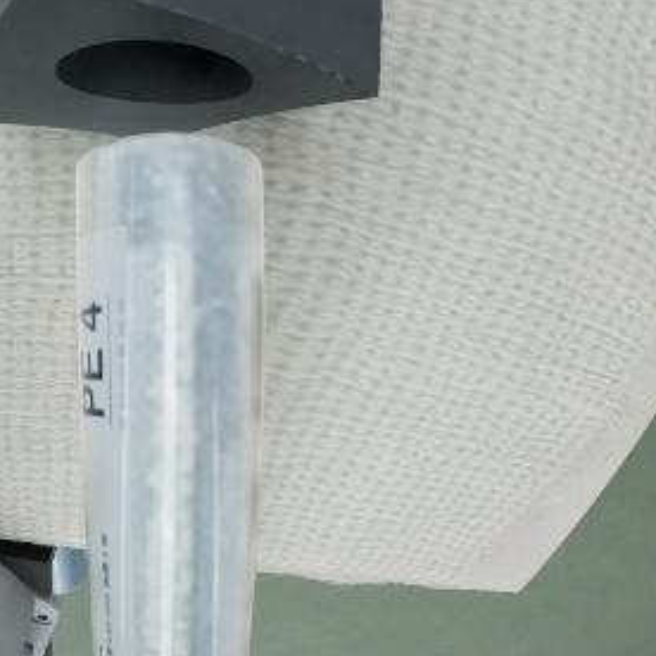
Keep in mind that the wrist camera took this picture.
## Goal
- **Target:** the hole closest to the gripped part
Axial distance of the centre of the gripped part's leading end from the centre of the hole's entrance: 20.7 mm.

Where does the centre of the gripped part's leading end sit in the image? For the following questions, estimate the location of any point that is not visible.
[169, 163]
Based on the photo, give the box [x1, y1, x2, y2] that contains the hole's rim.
[55, 40, 253, 103]
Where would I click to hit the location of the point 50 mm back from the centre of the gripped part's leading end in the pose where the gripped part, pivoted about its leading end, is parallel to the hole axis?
[151, 386]
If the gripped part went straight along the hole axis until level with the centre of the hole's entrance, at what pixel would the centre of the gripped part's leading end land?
[176, 77]
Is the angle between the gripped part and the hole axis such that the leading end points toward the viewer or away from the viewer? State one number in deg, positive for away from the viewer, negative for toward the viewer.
+10
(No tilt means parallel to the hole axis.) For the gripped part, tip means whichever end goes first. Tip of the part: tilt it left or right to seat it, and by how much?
Right by 5°
